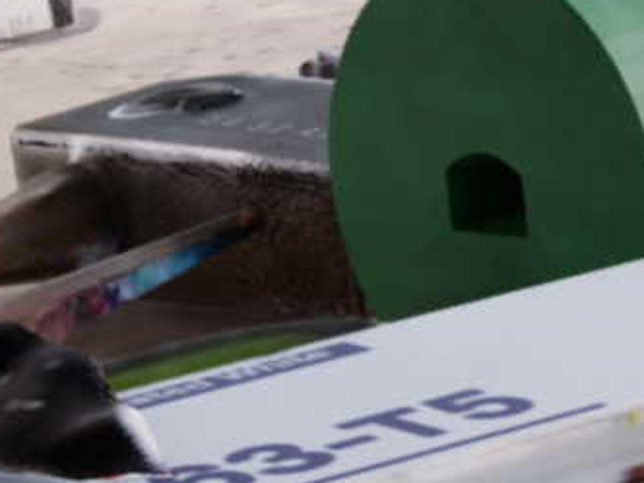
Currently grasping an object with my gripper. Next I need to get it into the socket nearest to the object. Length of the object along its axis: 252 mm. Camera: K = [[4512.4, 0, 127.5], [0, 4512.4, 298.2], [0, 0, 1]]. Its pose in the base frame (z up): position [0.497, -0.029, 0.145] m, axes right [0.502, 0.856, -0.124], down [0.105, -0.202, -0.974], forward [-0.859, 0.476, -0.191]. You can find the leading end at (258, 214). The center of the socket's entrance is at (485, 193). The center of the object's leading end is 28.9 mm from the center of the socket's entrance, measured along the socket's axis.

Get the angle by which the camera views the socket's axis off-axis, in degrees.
50
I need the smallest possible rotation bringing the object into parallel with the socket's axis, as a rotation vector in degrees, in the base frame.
[-7, -1, 0]
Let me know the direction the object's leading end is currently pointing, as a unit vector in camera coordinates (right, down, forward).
[0.76, -0.34, 0.55]
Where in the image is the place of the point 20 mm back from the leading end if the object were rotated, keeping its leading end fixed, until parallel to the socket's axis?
(126, 249)
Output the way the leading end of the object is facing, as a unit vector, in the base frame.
[-0.13, 0.98, 0.13]
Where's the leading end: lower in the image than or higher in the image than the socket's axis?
Higher
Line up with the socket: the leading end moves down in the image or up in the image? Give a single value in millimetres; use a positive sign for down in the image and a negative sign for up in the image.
5
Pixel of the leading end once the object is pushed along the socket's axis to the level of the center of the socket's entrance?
(440, 166)
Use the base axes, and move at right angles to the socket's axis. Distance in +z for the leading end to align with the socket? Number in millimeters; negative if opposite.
-3
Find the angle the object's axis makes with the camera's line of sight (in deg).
54
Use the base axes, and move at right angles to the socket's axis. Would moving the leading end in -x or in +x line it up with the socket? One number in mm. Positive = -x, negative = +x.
-8
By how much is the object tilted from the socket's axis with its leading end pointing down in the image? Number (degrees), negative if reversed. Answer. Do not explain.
-7
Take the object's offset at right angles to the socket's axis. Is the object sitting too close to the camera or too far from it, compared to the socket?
Too far
